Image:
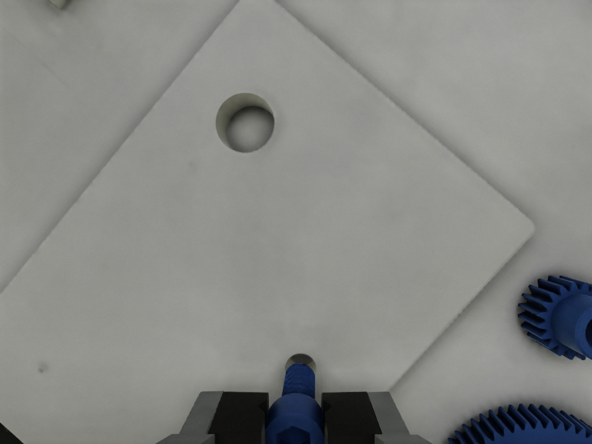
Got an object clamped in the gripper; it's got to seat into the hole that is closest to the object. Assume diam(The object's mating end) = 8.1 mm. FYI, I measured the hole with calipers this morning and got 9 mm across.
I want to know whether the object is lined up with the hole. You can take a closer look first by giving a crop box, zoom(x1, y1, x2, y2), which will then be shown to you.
zoom(210, 284, 370, 444)
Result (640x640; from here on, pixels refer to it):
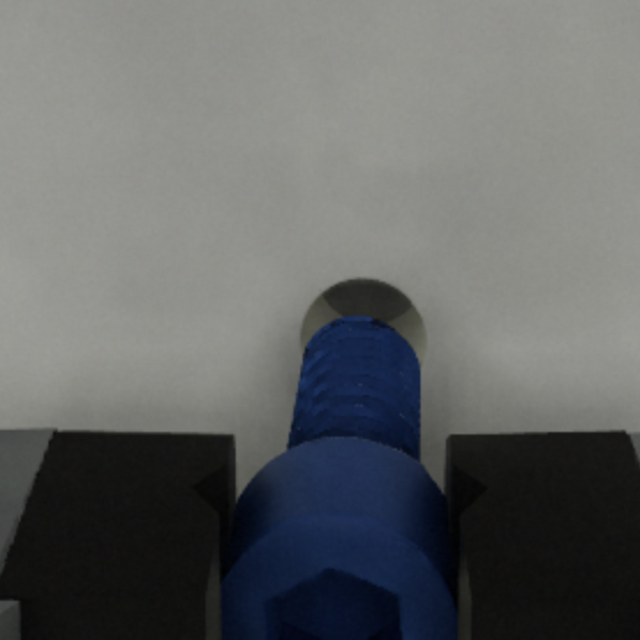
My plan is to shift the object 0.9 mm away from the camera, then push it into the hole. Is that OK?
Yes. It's already straight, so go ahead.
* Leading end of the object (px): (361, 371)
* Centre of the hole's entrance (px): (363, 341)
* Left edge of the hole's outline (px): (301, 334)
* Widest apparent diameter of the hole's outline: 124 px
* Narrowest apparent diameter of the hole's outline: 120 px
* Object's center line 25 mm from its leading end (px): (339, 600)
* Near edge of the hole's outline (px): (369, 280)
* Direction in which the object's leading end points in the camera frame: [0.06, -0.06, 1.00]
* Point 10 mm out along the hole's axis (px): (357, 406)
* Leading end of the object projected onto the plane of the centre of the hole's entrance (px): (365, 329)
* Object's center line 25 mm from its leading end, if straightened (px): (340, 589)
